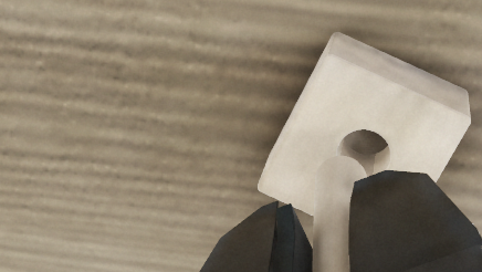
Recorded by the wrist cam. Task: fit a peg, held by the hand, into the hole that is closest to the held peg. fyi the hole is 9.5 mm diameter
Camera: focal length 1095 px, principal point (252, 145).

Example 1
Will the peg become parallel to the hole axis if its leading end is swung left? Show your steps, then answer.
Leading end at (340, 178)
30 mm back along its center line: (342, 256)
If it were straight, that would be at (325, 253)
The difference has a component of 17.7 px right
At about 6.83 px/mm, that's 17.7 / 6.83 = 2.6 mm
Its rear end leans asin(2.6 / 30) = 5° that way, so its leading end points left
Answer: no

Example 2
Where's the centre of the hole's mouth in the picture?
(363, 156)

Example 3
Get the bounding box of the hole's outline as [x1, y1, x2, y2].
[337, 130, 390, 181]

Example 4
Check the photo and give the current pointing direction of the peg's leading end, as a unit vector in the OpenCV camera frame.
[0.07, -0.36, 0.93]

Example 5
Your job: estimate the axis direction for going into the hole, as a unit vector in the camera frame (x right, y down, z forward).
[0.15, -0.34, 0.93]

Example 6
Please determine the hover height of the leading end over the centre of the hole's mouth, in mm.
11.8 mm

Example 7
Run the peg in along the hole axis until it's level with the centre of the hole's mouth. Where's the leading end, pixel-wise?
(345, 154)
